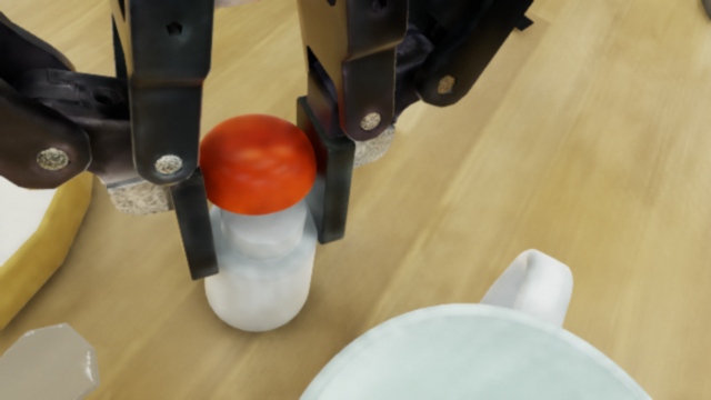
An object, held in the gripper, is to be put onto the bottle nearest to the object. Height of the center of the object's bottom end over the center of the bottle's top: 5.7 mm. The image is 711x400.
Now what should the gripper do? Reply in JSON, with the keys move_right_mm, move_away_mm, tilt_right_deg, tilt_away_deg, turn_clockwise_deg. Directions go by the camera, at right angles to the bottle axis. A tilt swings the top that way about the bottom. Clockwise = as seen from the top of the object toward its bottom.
{"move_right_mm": 2.4, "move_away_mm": -6.0, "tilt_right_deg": 5, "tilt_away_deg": -12, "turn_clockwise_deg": 0}
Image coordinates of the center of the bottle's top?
[264, 205]
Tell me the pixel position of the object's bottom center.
[257, 172]
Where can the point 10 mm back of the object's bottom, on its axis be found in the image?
[255, 142]
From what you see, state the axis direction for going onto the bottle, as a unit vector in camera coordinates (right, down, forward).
[-0.19, 0.53, 0.83]
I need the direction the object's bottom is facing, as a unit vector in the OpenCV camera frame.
[-0.09, 0.69, 0.72]
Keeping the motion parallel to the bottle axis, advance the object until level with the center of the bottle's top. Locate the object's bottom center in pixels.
[256, 185]
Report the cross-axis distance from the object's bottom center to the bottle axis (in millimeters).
6.4 mm
